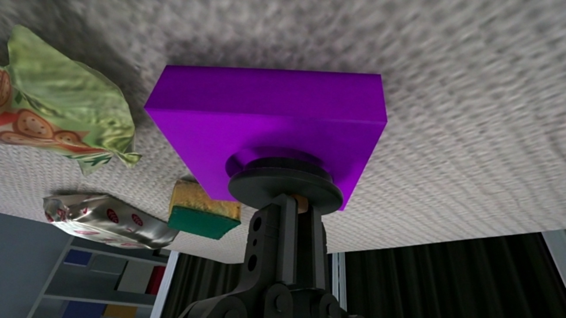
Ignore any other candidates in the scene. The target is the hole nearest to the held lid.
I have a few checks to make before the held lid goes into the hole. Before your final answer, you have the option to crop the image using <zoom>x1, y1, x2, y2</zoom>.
<zoom>140, 50, 400, 310</zoom>
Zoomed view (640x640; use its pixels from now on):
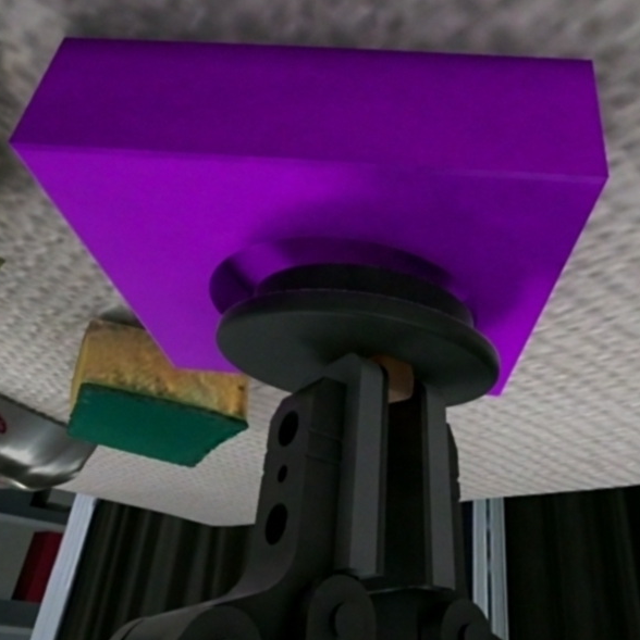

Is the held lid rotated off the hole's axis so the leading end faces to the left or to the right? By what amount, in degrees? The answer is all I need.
Right, 1°

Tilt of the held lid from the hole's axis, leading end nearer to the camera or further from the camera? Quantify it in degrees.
Nearer, 3°

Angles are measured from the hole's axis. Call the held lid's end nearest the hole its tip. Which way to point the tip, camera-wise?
Away from the camera.

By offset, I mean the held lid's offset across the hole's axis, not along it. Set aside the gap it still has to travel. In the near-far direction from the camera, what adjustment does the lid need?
Move it farther from the camera.

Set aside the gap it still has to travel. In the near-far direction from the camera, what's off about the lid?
It's too near the camera.
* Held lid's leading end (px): (361, 315)
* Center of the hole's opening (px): (342, 312)
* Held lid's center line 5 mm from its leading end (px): (359, 336)
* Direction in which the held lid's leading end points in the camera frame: [0.13, -0.88, 0.46]
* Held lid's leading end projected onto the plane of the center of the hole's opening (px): (363, 298)
